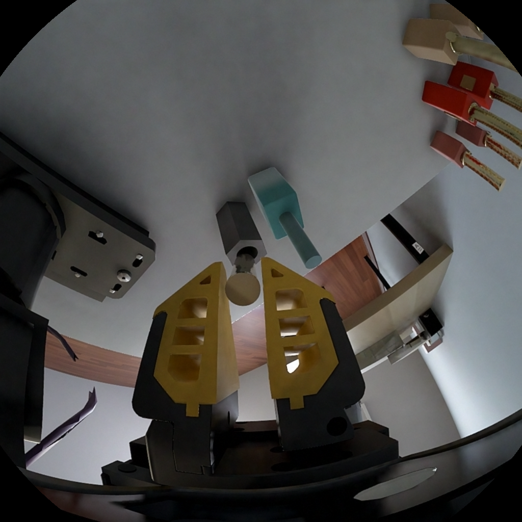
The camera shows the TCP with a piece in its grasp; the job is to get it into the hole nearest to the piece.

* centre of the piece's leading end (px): (244, 263)
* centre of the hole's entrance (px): (247, 254)
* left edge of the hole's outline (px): (236, 258)
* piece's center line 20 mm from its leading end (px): (244, 273)
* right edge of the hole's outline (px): (257, 250)
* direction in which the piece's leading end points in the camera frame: [-0.05, -0.23, 0.97]
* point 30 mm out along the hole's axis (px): (261, 292)
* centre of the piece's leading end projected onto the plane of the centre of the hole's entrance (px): (242, 256)
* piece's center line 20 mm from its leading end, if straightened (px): (253, 289)
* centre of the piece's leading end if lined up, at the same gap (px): (249, 261)
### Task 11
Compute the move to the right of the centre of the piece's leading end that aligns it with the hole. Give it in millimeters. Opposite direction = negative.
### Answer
3.3
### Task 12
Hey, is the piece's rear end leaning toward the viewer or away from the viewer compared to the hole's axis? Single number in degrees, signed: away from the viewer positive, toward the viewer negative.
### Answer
-36.0
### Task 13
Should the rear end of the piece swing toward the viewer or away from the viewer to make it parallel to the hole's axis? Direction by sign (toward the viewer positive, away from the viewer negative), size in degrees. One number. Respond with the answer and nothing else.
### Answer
-36.0
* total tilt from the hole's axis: 36.3°
